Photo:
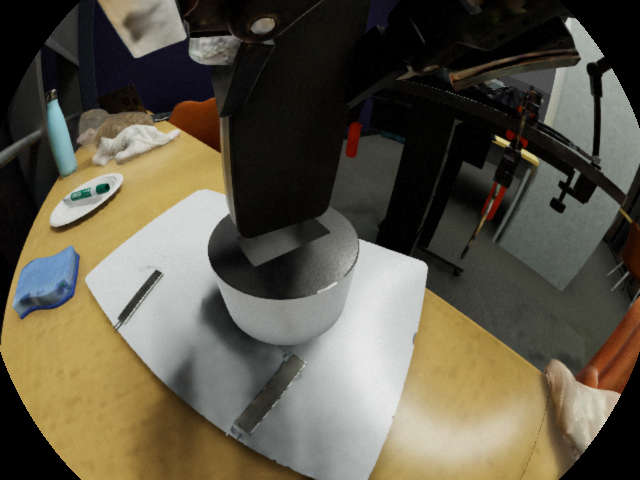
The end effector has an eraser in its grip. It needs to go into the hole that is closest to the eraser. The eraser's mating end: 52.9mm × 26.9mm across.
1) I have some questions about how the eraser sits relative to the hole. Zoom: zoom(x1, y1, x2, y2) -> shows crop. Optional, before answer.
zoom(100, 0, 490, 390)
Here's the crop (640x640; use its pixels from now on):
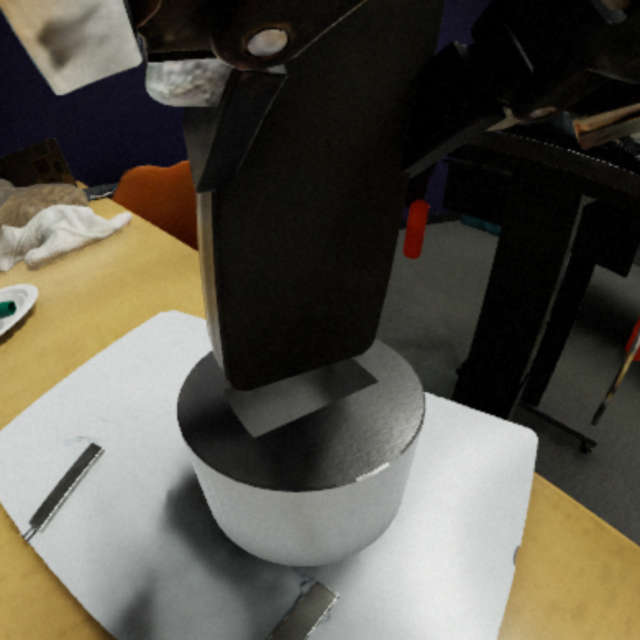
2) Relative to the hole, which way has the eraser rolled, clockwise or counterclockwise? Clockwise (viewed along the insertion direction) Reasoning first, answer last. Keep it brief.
Across its leading end, its midline runs from [225, 369] to [347, 333]
Matched to the hole, that would run from [227, 372] to [345, 331]
So it's rolled about 4° clockwise
Final answer: clockwise
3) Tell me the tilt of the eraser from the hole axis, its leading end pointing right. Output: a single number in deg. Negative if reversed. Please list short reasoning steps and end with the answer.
Leading end at [290, 350]
50 mm back along its center line: [298, 206]
If it were straight, that would be at [287, 202]
The difference has a component of 10.4 px right
At about 3.68 px/mm, that's 10.4 / 3.68 = 2.8 mm
Its top leans asin(2.8 / 50) = 3° that way, so its leading end points left
Final answer: -3
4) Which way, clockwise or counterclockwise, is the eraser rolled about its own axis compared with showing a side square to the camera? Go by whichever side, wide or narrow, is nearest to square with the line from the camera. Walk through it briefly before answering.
Across its leading end, its midline runs from [225, 369] to [347, 333]
Square to the camera, that would run from [222, 349] to [358, 352]
So it's rolled about 27° counterclockwise
Final answer: counterclockwise
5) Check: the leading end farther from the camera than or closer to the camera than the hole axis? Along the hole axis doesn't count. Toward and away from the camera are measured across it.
closer
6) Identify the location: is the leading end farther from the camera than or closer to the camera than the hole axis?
closer
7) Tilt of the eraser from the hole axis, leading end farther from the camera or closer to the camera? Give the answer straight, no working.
farther
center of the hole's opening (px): [300, 386]
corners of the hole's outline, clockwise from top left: [219, 391], [337, 346], [380, 381], [252, 439]
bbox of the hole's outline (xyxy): [219, 346, 380, 439]
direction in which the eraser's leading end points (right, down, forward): [-0.14, 0.71, 0.69]
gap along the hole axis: 18.9 mm
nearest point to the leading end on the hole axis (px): [299, 343]
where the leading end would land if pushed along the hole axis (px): [292, 392]
